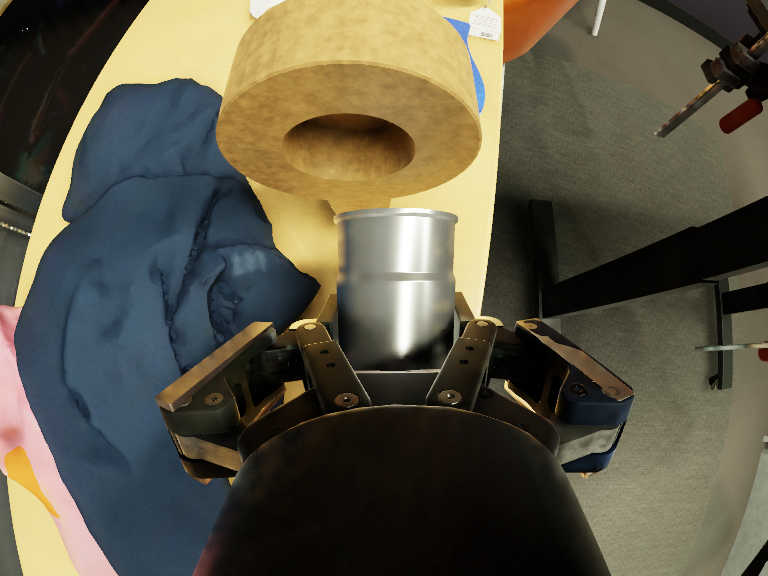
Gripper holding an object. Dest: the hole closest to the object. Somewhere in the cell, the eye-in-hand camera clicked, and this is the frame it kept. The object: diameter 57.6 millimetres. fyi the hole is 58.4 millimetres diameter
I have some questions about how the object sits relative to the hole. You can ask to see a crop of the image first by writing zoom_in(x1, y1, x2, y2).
zoom_in(150, 90, 540, 480)
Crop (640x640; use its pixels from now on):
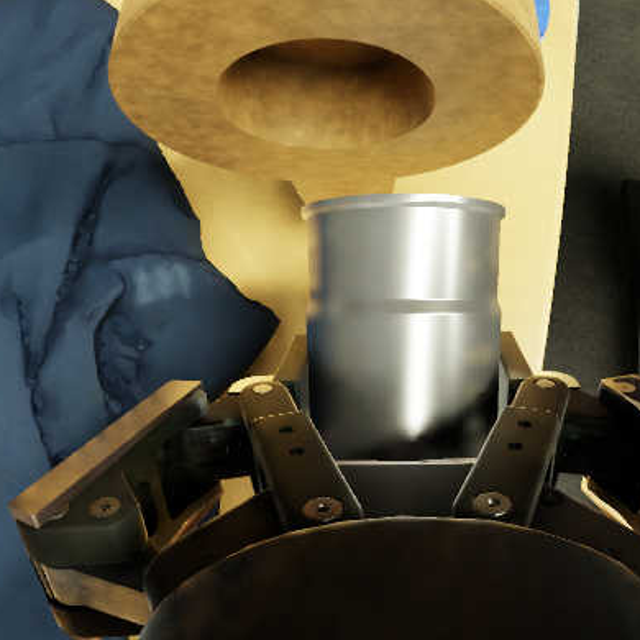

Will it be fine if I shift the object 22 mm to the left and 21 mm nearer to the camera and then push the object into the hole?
Not yet. Tilt the object's back end 12° nearer to the camera, pivoting on its leading end. Then make that move, and slide it straight in.

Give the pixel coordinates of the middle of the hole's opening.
(325, 102)

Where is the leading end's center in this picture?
(403, 210)

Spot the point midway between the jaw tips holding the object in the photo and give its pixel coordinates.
(402, 360)

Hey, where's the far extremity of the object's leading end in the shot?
(397, 222)

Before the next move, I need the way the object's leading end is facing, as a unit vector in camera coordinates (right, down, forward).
[0.00, -1.00, -0.05]

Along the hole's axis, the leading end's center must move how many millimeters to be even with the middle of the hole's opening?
23 mm

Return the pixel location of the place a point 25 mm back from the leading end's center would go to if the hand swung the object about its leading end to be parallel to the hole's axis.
(404, 296)

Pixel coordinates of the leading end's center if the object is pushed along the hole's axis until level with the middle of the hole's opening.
(402, 137)
